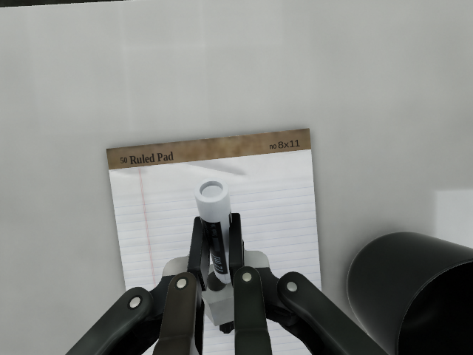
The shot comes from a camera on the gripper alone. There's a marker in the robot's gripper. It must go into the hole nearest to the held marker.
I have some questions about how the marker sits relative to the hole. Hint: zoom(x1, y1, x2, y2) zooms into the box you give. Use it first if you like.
zoom(180, 200, 280, 300)
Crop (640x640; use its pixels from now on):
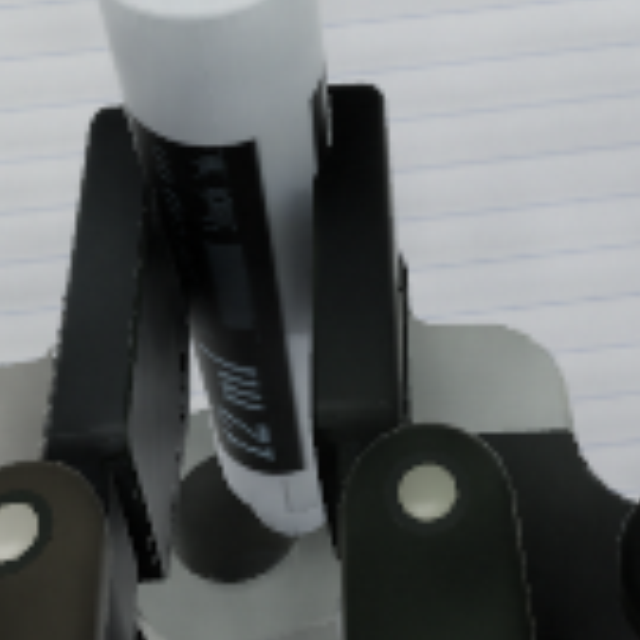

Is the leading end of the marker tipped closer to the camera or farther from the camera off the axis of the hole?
farther

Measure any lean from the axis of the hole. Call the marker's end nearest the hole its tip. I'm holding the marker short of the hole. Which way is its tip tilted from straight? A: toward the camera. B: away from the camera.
B

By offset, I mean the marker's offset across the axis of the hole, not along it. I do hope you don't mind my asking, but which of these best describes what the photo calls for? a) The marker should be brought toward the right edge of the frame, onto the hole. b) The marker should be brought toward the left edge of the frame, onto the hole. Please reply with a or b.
b

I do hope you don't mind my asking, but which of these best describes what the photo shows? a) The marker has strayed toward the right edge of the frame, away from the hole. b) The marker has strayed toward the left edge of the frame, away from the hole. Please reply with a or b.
a
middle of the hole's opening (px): [235, 513]
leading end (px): [295, 486]
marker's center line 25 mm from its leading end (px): [280, 398]
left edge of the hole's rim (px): [166, 531]
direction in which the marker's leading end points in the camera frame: [0.04, 0.74, 0.67]
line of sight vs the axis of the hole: 30.0°
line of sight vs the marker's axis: 22.5°
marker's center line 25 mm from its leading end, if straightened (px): [276, 372]
